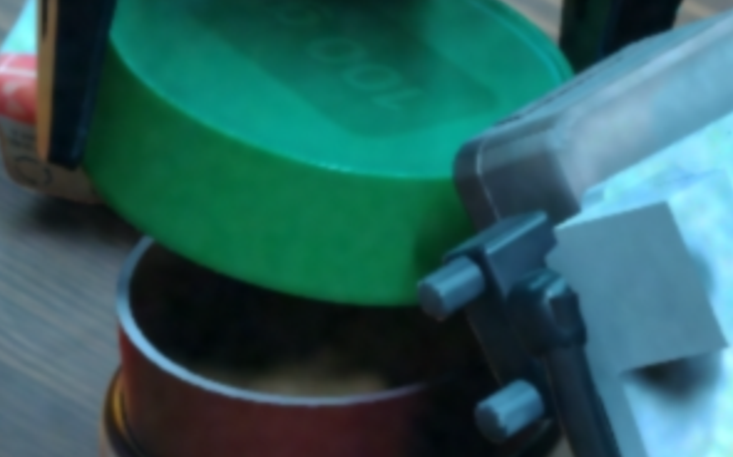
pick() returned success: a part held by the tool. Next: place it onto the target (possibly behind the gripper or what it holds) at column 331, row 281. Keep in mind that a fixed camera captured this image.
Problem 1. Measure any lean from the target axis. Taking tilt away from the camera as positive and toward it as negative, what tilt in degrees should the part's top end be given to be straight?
-2°
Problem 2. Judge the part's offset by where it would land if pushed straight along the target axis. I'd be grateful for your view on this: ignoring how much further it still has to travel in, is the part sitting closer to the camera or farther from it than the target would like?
farther
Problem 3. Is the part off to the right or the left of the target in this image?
The left
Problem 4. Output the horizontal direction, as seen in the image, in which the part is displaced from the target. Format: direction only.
left
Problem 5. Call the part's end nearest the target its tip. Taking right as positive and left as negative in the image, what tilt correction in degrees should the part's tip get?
15°
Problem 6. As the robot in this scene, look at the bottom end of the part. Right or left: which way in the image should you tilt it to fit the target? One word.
right
